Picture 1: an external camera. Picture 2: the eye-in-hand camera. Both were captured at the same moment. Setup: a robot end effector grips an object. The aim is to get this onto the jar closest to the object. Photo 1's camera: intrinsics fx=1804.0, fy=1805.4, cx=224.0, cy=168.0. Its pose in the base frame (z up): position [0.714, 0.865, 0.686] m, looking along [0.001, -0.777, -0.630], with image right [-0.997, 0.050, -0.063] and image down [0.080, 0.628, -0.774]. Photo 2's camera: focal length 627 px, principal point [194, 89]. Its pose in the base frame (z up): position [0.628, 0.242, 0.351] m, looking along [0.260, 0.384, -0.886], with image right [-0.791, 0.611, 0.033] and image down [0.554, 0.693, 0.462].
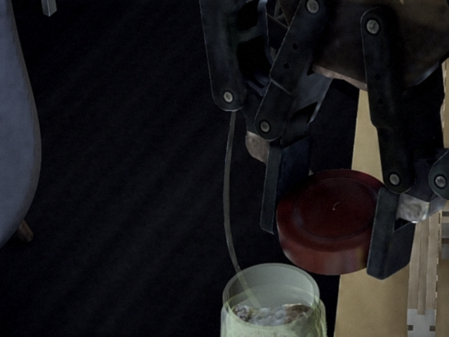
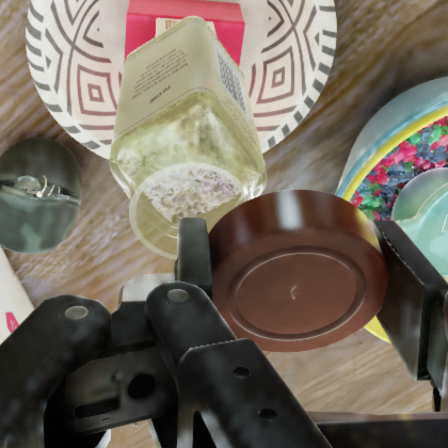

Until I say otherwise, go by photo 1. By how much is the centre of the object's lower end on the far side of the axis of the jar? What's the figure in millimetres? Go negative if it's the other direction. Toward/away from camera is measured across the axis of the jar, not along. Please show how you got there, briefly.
Photo 1: leading end at [337, 232], jar at [270, 295]
Photo 2: leading end at [288, 256], jar at [191, 214]
Let g be the gap along the axis, d the offset away from photo 1's camera, and s the offset to the right in photo 1
s ≈ 27.1 mm
In photo 1 it looks 22.5 mm out along the axis: 0.73 g + 0.68 d - 0.02 s = 22.5
In photo 2 it looks 11.6 mm out along the axis: 0.63 g - 0.66 d - 0.42 s = 11.6
Solving: g = 33.9 mm, d = -2.5 mm
Answer: -2.5
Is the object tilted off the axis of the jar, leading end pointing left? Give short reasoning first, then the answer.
Leading end at [337, 232]
10 mm back along its center line: [335, 213]
If it were straight, that would be at [337, 212]
The difference has a component of 1.5 px left
At about 2.65 px/mm, that's 1.5 / 2.65 = 0.6 mm
Its rear end leans asin(0.6 / 10) = 3° that way, so its leading end points right
Answer: No
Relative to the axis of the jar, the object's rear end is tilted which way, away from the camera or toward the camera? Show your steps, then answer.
If it were straight, the object would be seen about 49° from end-on
It's seen about 45° from end-on
Its rear end leans 49 - 45 = 4° toward the camera, so its leading end points away from the camera
Answer: Toward
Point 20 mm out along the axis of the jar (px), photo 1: [268, 258]
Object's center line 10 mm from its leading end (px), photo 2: [294, 287]
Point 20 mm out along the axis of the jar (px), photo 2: [193, 259]
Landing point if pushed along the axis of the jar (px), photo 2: [269, 177]
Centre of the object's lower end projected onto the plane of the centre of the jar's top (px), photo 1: [339, 297]
